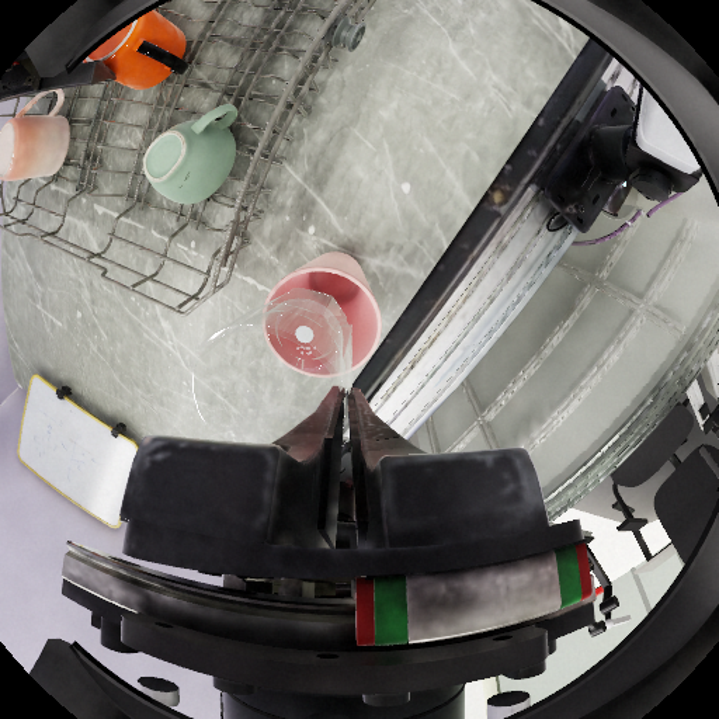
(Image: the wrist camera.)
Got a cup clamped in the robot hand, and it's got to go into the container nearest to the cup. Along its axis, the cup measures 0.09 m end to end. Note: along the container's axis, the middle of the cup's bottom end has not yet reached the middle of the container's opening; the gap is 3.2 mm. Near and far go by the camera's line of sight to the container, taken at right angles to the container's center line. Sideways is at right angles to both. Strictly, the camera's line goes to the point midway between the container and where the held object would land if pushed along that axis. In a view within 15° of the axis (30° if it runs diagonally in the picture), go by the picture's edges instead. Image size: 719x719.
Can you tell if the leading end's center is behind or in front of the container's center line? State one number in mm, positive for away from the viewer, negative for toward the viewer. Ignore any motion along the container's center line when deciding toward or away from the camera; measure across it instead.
5.1
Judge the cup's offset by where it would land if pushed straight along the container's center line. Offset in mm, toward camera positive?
-5.1 mm
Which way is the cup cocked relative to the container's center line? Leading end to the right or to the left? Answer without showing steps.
Right
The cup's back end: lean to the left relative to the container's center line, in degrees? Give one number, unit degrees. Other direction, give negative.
4
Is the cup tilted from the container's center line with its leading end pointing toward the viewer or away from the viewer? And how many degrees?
Away, 1°
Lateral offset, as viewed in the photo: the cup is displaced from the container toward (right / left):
Left
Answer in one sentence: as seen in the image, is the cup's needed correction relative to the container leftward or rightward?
Its needed correction is rightward.
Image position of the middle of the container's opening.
(320,326)
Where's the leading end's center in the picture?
(306,331)
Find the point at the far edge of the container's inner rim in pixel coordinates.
(304,371)
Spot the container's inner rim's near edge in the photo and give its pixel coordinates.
(339,274)
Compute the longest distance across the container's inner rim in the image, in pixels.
113 px
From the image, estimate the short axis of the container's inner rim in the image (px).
102 px
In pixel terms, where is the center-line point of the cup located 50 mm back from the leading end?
(286,365)
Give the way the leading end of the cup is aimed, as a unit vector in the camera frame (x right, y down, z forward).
[0.08, -0.47, 0.88]
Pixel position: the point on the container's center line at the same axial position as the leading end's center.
(319,328)
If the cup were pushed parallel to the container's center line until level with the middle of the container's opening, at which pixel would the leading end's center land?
(307,329)
